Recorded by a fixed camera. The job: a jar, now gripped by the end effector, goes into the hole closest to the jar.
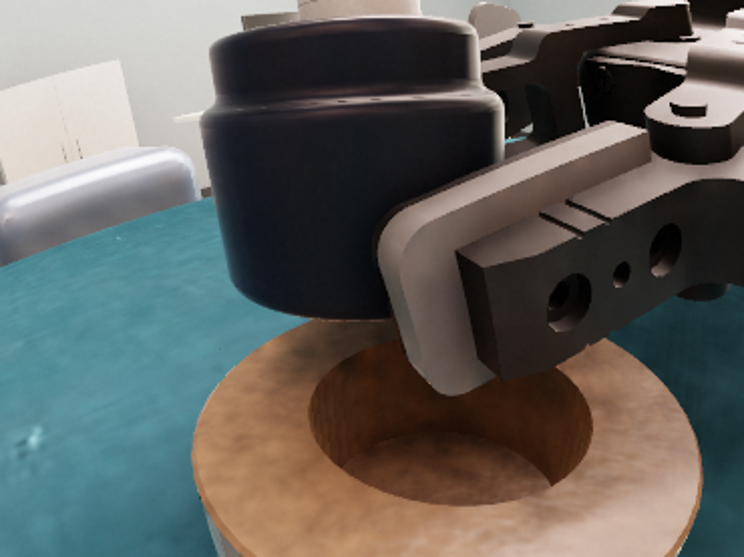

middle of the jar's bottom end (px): (364, 265)
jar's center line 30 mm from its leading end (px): (345, 60)
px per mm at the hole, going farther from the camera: 4.0
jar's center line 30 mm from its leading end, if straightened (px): (340, 61)
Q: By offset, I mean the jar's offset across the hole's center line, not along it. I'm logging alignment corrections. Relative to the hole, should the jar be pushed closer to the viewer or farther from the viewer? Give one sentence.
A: It should be pushed closer to the viewer.
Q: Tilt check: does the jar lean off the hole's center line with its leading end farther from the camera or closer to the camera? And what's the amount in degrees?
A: farther, 1°
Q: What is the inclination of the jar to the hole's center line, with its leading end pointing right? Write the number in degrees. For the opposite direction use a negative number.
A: -1
